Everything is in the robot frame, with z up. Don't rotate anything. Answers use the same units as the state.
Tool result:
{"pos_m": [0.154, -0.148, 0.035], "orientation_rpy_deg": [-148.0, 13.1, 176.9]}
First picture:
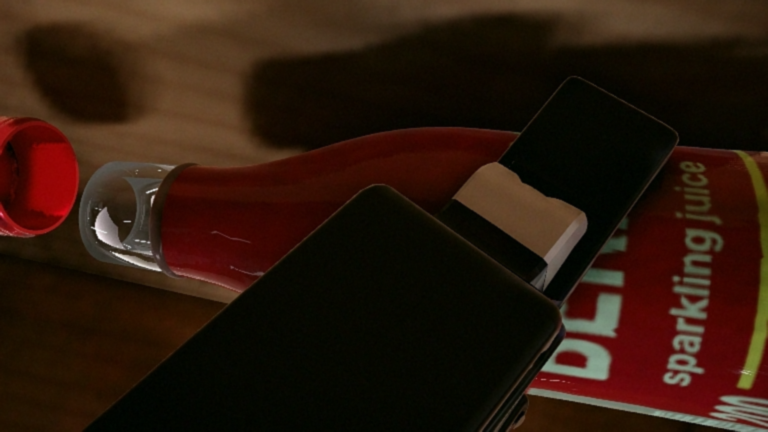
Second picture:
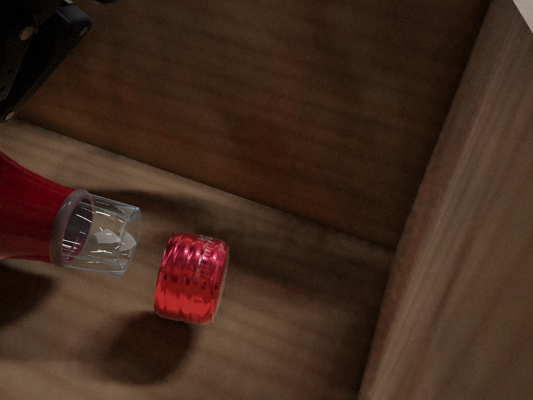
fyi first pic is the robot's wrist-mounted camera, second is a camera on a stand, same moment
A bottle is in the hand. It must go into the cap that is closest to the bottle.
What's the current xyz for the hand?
[0.154, -0.148, 0.035]
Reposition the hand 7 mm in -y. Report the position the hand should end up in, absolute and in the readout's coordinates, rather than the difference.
[0.154, -0.155, 0.035]
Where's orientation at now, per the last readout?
[-148.0, 13.1, 176.9]
